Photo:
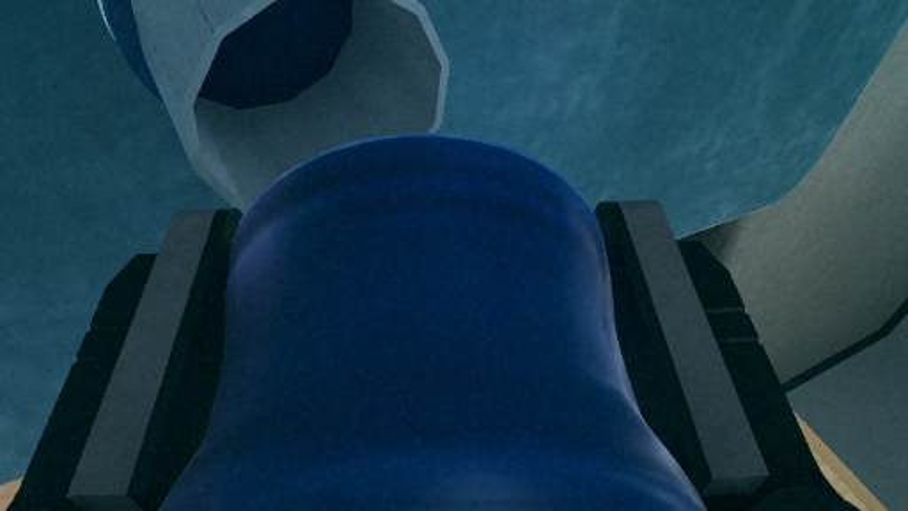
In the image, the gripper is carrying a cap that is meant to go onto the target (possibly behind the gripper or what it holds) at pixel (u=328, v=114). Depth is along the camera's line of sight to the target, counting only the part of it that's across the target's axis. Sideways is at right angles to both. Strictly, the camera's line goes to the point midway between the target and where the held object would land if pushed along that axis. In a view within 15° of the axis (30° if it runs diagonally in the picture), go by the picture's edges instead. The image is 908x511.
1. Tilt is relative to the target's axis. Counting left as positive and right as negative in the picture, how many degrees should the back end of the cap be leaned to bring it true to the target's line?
-24°
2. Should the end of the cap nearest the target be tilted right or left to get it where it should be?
left
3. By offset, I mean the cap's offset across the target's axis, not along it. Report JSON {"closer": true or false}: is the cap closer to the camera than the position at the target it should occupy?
{"closer": false}
